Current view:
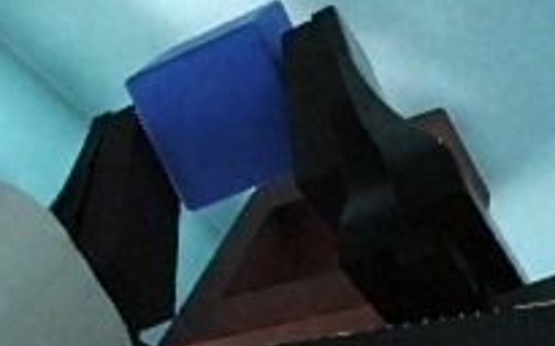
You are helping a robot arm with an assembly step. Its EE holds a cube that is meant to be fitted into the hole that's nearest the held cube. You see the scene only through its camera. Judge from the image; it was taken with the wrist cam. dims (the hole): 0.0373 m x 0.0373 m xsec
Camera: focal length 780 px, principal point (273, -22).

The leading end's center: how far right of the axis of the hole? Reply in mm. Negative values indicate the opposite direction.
0
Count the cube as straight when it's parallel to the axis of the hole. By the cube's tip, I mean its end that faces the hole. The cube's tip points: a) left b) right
a
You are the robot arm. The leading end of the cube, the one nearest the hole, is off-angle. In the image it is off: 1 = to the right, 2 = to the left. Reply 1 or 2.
2
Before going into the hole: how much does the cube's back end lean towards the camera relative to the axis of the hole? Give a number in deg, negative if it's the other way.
-5
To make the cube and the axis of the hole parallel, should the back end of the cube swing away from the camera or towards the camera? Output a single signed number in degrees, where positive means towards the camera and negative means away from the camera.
5
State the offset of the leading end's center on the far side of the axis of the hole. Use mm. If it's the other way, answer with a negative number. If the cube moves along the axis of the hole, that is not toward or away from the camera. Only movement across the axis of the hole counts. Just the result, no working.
0
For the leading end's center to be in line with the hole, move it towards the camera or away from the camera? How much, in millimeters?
0 mm
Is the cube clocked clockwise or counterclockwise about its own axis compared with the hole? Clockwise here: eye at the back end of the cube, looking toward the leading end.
Counterclockwise
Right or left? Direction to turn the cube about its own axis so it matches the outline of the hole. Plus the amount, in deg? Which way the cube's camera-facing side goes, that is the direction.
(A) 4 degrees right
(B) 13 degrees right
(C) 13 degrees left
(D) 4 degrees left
C
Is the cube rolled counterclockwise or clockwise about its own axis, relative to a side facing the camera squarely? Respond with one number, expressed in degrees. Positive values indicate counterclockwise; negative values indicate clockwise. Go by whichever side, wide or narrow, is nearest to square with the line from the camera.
-19
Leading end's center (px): (267, 162)
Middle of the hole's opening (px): (307, 233)
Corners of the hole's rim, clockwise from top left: (270, 208), (389, 171), (355, 265), (218, 300)
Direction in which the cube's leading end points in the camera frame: [0.43, 0.90, 0.04]
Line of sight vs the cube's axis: 76 degrees
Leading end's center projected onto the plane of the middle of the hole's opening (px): (307, 233)
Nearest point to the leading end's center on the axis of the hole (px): (267, 162)
